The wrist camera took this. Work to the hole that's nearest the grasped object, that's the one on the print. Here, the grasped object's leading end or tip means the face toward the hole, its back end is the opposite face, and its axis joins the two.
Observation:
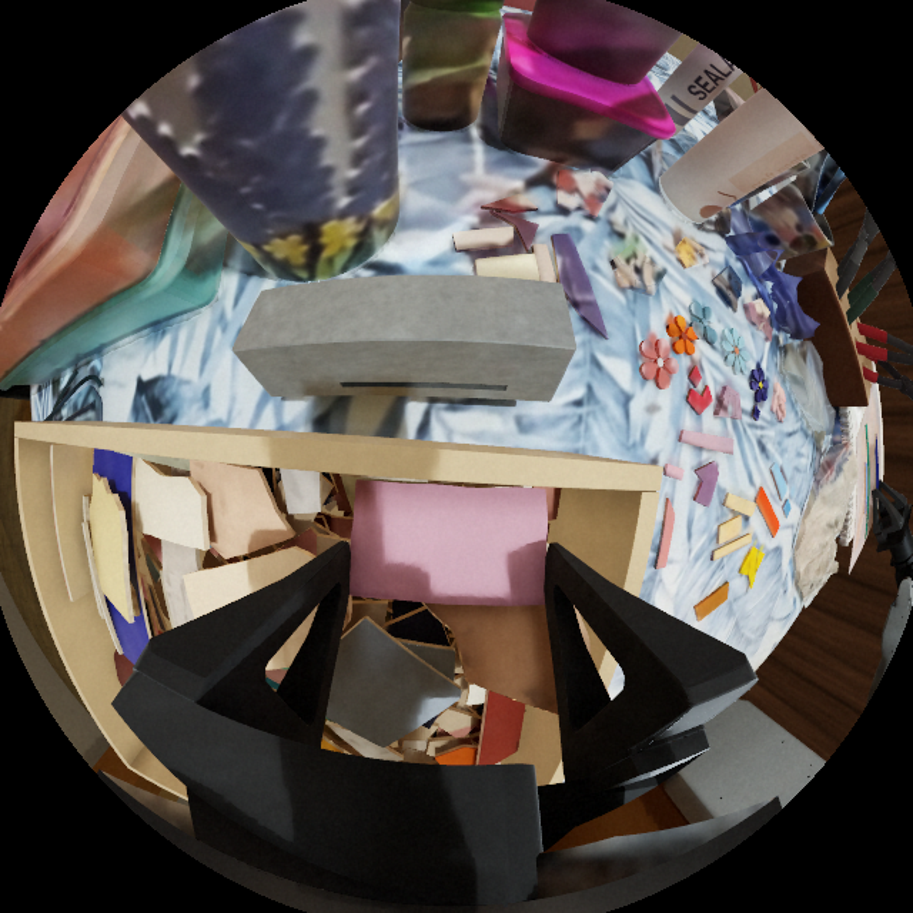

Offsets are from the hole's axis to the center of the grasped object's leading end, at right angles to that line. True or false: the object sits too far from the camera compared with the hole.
False
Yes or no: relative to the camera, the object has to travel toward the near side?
No
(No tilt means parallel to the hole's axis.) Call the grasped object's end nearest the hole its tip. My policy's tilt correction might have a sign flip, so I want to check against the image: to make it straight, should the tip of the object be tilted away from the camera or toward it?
The tip should be tilted away from the camera.
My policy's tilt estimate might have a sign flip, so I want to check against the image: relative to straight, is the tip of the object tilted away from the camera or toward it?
The tip is tilted toward the camera.
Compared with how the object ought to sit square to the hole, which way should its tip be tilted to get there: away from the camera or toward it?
Away from the camera
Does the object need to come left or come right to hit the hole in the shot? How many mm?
Left, 14.1 mm
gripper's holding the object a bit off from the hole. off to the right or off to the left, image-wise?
to the right
